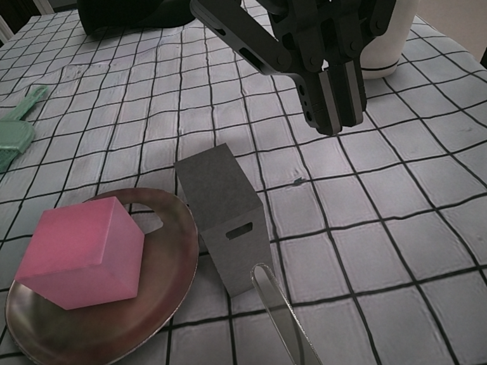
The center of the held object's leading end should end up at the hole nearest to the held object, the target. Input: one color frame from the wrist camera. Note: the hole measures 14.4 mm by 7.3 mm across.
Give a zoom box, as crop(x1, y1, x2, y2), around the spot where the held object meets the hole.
crop(190, 190, 330, 330)
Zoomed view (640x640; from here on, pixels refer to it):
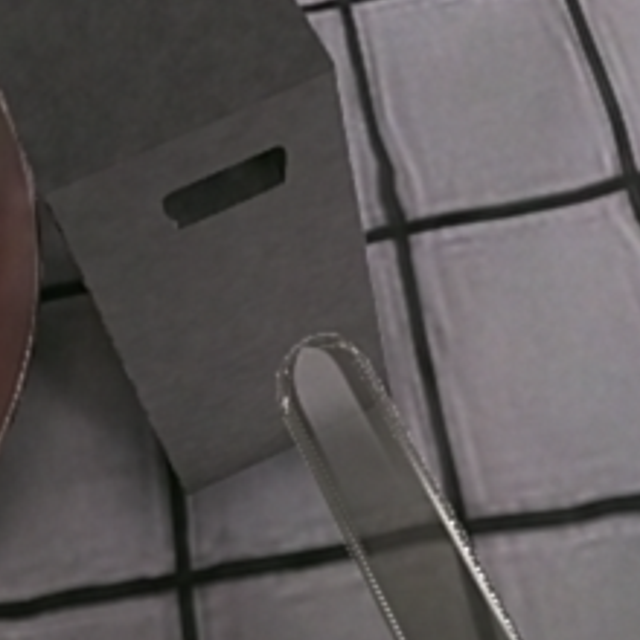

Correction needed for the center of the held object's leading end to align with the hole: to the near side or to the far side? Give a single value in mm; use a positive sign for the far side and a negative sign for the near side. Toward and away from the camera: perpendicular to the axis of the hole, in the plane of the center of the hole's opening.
-10

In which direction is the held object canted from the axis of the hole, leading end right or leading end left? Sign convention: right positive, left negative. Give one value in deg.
-1.3

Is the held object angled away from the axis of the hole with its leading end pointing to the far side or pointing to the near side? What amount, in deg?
far side, 1.2°

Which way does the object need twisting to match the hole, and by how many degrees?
Clockwise, 18.6°
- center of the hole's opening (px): (227, 188)
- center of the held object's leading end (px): (304, 346)
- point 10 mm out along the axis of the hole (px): (264, 262)
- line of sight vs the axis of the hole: 56.3°
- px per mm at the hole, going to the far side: 5.2
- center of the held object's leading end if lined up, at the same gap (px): (285, 304)
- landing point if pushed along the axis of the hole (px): (248, 233)
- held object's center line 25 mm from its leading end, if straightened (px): (414, 567)
